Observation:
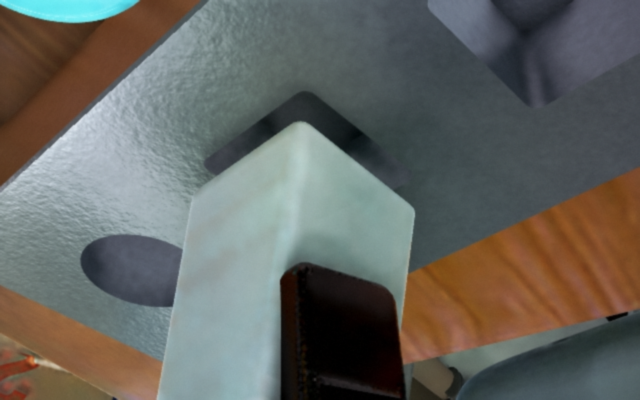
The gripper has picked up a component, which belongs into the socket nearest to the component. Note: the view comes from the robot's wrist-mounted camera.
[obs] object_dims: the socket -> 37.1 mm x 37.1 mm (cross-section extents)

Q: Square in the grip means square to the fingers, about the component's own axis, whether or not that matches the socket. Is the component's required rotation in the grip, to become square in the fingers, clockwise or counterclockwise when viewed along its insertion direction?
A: Counterclockwise
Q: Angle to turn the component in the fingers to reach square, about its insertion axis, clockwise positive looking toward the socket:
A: -7°
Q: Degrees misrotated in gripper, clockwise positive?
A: +7°
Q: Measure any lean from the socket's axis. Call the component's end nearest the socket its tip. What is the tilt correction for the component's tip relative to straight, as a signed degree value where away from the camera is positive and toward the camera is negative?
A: -2°
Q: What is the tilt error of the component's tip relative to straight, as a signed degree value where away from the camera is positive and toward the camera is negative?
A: +2°
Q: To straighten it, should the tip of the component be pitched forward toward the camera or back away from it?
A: The tip should be pitched forward toward the camera.
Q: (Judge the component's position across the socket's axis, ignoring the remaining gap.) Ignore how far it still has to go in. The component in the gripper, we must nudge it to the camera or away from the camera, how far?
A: Away from the camera, 10.5 mm.
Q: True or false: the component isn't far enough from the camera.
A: True
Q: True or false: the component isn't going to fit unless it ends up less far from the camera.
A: False
